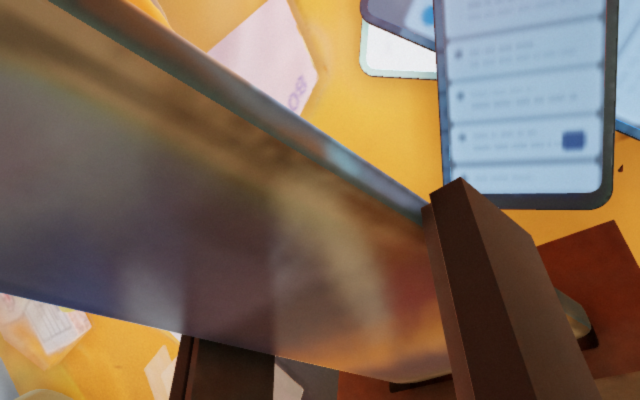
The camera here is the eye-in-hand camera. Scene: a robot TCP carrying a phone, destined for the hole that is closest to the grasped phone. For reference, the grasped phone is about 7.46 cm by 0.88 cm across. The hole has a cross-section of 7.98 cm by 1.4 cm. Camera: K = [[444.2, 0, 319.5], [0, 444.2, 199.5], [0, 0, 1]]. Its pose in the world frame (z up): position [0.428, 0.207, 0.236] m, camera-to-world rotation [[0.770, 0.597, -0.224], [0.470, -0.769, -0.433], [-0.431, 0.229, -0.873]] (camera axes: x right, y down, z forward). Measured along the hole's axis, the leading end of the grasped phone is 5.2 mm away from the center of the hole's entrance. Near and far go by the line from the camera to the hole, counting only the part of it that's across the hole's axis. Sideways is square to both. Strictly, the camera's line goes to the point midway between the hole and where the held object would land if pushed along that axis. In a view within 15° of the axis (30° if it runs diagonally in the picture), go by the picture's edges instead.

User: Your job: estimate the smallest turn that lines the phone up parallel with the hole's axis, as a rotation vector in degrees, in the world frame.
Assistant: [-10, -11, -5]

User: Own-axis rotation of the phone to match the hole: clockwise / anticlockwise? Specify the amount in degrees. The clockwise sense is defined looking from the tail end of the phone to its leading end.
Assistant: 0°

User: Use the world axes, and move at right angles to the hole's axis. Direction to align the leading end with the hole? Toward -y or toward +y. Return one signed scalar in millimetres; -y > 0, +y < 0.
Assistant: +4

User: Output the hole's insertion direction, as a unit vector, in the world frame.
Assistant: [0.74, -0.39, -0.55]

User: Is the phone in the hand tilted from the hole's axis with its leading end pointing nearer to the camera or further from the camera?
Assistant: further

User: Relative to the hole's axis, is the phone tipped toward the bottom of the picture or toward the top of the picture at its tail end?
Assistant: down

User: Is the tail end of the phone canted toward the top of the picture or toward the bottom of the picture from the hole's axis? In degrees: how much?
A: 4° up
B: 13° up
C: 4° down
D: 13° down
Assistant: D

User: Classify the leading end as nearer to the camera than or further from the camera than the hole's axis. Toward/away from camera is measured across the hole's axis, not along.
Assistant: nearer

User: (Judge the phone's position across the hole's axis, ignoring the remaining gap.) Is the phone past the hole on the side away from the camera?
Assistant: No
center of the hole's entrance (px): [479, 355]
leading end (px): [487, 351]
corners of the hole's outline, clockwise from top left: [389, 361], [586, 309], [600, 346], [389, 393]
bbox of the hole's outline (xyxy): [389, 309, 600, 393]
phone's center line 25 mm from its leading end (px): [450, 337]
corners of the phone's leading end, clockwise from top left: [410, 362], [577, 311], [587, 337], [414, 384]
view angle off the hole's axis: 34°
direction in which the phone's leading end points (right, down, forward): [0.71, 0.38, 0.59]
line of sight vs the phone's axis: 28°
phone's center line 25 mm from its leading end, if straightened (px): [454, 318]
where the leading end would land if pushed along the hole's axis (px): [494, 357]
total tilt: 15°
